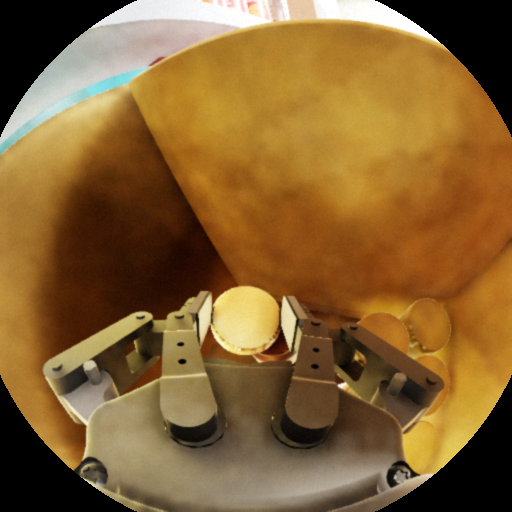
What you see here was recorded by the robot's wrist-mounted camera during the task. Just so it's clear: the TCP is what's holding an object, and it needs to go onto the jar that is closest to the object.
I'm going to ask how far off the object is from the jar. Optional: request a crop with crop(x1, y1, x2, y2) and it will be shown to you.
crop(150, 240, 330, 420)
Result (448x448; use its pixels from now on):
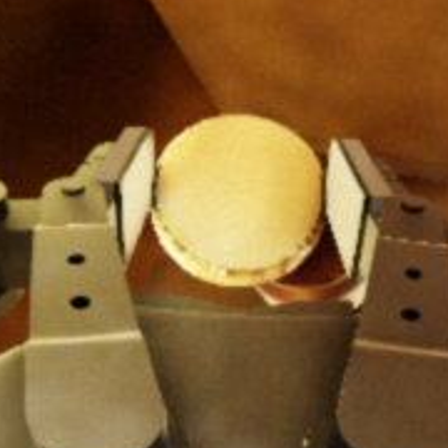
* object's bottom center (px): [238, 202]
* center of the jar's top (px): [302, 212]
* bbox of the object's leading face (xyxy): [151, 128, 324, 286]
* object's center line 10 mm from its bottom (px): [239, 189]
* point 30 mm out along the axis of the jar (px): [291, 171]
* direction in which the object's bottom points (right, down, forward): [-0.08, 0.65, 0.76]
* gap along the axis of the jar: 8.4 mm
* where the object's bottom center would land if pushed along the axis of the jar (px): [243, 212]
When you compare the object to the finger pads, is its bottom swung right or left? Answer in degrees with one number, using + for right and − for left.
0
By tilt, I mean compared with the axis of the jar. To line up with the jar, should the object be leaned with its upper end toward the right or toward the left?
Its upper end should be leaned toward the left.
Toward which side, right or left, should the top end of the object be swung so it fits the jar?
left
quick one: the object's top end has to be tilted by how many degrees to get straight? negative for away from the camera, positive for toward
-5°
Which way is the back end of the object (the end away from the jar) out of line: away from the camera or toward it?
Toward it
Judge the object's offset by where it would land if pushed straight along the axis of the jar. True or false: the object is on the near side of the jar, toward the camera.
False
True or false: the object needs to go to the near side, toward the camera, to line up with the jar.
True
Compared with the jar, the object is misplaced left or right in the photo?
Left
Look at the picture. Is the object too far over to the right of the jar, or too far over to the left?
left
